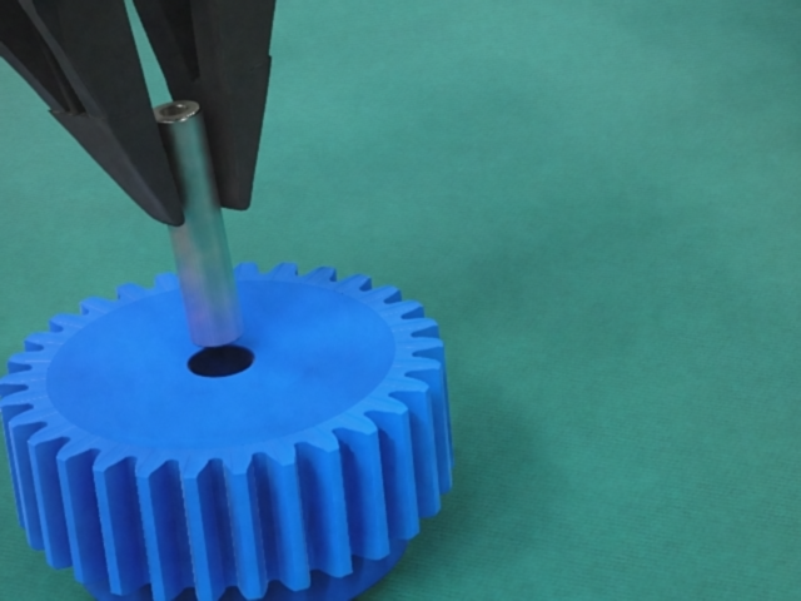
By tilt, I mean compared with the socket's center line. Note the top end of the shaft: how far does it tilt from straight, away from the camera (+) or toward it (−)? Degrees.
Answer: 3.1°

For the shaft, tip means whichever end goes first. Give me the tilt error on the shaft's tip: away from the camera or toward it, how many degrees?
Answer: Toward the camera, 3.1°

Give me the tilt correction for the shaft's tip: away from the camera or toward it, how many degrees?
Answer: Away from the camera, 3.1°

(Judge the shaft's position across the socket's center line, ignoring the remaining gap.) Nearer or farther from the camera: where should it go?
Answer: nearer

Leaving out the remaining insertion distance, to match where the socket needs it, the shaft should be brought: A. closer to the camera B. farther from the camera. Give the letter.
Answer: A

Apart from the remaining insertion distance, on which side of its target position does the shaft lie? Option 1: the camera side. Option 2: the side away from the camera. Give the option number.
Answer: 2

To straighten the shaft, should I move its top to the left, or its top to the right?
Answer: Top to the right

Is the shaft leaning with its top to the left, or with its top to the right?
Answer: Top to the left

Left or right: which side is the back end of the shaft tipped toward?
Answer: Left
